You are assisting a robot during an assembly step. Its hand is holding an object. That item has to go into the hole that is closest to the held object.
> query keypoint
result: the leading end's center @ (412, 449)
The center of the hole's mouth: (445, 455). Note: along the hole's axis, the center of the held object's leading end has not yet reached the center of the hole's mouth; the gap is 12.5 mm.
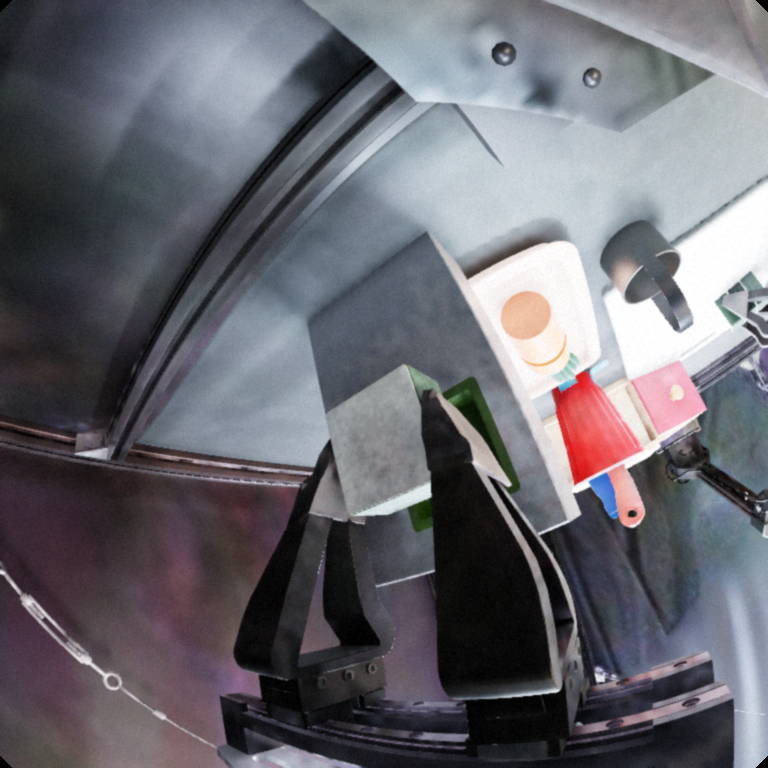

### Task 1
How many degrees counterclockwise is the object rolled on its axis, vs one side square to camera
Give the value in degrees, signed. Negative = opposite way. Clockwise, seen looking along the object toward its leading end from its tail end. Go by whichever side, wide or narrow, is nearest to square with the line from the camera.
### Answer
34

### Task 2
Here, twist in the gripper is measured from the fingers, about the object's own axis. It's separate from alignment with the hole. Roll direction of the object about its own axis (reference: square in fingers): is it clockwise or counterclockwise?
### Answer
Counterclockwise

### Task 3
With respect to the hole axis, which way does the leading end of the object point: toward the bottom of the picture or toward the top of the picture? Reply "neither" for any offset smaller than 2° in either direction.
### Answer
neither

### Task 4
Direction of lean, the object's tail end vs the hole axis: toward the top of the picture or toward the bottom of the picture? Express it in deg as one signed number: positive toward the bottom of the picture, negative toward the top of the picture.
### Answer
0

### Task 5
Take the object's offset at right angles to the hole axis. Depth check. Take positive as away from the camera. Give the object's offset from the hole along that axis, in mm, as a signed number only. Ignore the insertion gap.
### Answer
+6.9

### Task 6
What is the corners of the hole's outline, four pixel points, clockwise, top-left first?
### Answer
(392, 431), (469, 387), (508, 483), (419, 521)

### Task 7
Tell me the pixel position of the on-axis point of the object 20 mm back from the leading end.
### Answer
(378, 441)

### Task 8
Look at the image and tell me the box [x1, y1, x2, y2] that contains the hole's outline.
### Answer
[392, 387, 508, 521]

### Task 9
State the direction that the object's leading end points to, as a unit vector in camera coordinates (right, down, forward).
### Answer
[0.59, 0.26, 0.77]

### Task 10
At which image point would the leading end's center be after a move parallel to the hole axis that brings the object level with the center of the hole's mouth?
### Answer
(429, 453)

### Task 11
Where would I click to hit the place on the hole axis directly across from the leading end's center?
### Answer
(428, 452)
